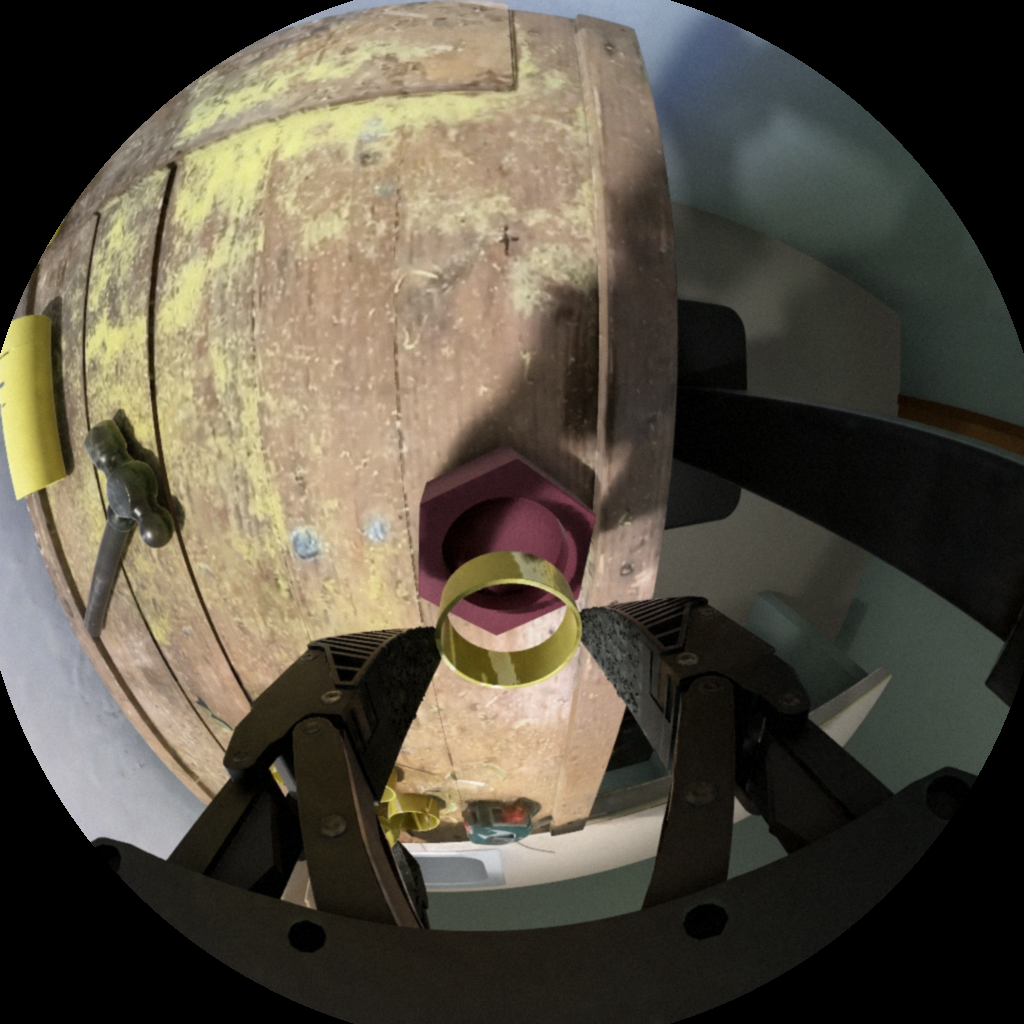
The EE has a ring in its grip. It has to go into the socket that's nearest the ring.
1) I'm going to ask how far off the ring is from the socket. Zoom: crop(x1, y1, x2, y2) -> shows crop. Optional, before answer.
crop(370, 430, 640, 700)
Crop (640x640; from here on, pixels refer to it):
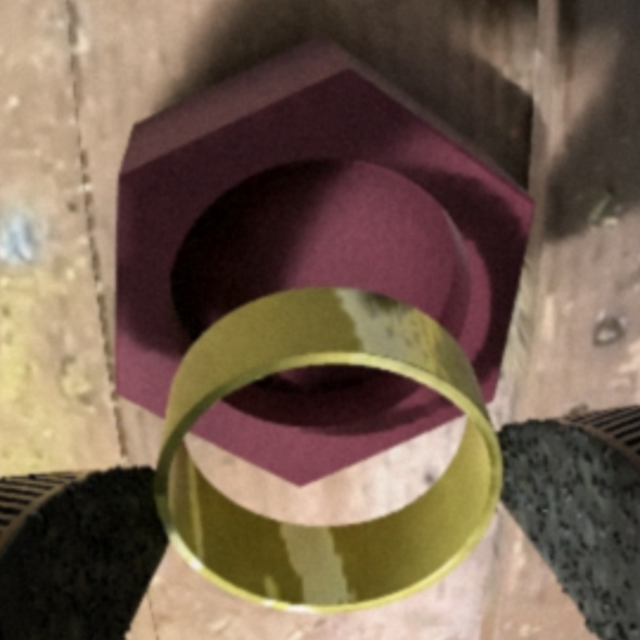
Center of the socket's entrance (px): (322, 302)
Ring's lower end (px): (324, 419)
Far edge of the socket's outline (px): (352, 424)
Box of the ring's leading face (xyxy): [168, 284, 477, 530]
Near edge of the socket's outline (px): (287, 160)
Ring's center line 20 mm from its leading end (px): (331, 498)
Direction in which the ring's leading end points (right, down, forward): [-0.06, -0.37, 0.93]
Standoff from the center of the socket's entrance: 23.5 mm
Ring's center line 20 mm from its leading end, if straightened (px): (342, 494)
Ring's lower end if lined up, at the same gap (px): (340, 368)
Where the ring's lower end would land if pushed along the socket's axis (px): (308, 349)
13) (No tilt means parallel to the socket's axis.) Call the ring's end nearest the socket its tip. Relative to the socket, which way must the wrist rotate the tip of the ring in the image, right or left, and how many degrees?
Left, 5 degrees
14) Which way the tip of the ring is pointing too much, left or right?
It points too much to the right.
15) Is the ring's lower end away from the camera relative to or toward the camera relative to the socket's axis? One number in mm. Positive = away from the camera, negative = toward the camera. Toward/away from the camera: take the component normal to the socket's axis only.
9.0
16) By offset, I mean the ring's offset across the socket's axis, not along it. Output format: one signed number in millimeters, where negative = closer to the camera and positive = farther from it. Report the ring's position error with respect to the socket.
9.0
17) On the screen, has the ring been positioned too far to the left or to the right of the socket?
It has been positioned too far to the left.
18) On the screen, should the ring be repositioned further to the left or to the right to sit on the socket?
It should be repositioned further to the right.
